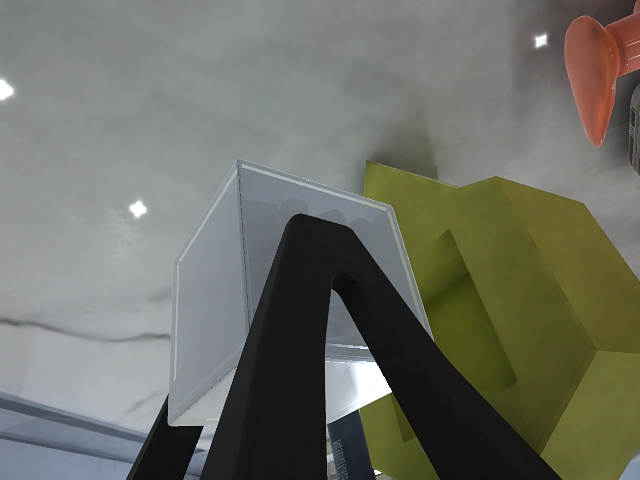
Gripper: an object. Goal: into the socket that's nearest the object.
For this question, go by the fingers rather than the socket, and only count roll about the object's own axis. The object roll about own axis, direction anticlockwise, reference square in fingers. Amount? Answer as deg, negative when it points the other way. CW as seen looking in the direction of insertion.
+1
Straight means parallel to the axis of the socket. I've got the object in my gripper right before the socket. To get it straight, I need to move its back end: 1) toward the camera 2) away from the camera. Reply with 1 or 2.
2
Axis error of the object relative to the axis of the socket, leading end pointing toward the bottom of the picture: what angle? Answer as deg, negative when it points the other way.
+2
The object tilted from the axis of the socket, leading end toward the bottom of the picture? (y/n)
yes
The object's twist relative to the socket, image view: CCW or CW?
CW
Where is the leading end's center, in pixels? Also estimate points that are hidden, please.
(361,316)
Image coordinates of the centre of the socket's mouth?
(425,336)
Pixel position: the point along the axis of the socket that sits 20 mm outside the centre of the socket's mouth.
(366,332)
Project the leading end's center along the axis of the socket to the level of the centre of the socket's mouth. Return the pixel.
(426,322)
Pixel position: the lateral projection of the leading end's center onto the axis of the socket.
(360,331)
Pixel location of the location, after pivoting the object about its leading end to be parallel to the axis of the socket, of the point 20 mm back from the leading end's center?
(292,309)
